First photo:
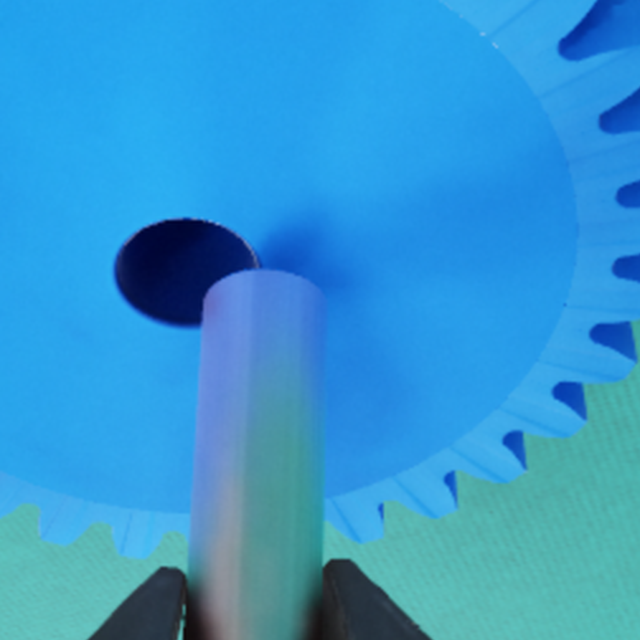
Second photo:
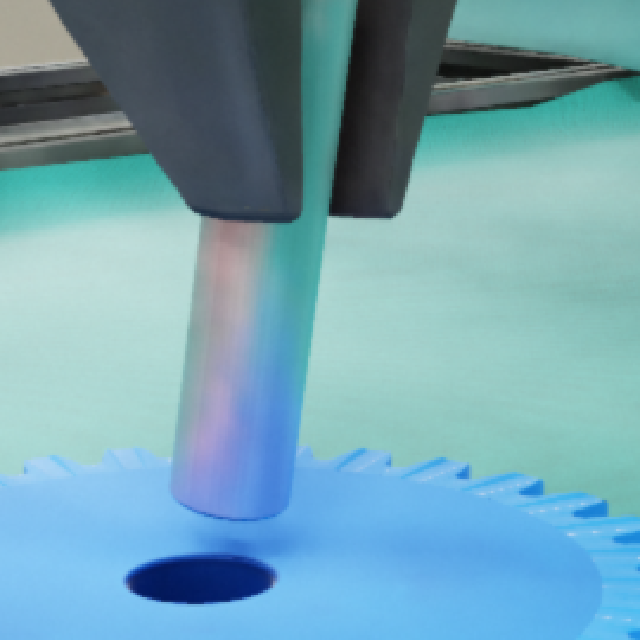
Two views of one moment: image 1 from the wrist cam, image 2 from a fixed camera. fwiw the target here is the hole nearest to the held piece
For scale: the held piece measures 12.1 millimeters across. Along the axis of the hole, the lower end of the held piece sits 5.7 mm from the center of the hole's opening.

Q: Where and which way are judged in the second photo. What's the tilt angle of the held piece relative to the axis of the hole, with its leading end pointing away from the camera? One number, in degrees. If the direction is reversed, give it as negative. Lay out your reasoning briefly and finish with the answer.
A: If it were straight, the held piece would be seen about 73° from end-on
It's seen about 67° from end-on
Its rear end leans 73 - 67 = 6° towards the camera, so its leading end points away from the camera
Answer: 6

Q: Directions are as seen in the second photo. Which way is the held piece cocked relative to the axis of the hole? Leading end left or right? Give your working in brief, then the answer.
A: Leading end at (228, 497)
20 mm back along its center line: (252, 307)
If it were straight, that would be at (223, 300)
The difference has a component of 28.5 px right
At about 10.25 px/mm, that's 28.5 / 10.25 = 2.8 mm
Its rear end leans asin(2.8 / 20) = 8° that way, so its leading end points left
Answer: left

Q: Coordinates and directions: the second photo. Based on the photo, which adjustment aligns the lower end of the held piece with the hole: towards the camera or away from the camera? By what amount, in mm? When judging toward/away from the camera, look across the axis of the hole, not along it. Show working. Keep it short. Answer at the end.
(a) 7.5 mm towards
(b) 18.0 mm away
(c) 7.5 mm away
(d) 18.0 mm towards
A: The second photo: leading end at (228, 497), hole at (201, 577)
The first photo: leading end at (265, 304), hole at (187, 275)
Let g be the gap along the axis, d the offset away from the second photo's camera, and s the offset to the right in the second photo
s ≈ 2.9 mm
In the second photo it looks 7.8 mm out along the axis: 0.95 g + 0.32 d = 7.8
In the first photo it looks 7.7 mm across the axis (right is positive): 0.79 d + 0.61 s = 7.7
Solving: g = 5.7 mm, d = 7.5 mm
Answer: a
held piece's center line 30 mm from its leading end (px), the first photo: (254, 580)
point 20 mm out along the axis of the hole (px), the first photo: (178, 423)
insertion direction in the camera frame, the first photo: [0.04, -0.80, 0.60]
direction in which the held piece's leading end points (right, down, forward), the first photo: [0.05, -0.89, 0.45]
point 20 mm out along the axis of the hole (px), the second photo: (195, 376)
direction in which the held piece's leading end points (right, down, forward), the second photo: [-0.12, 0.96, 0.26]
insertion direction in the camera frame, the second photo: [0.03, 0.99, 0.16]
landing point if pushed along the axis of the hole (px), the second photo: (230, 552)
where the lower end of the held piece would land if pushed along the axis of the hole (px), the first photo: (266, 264)
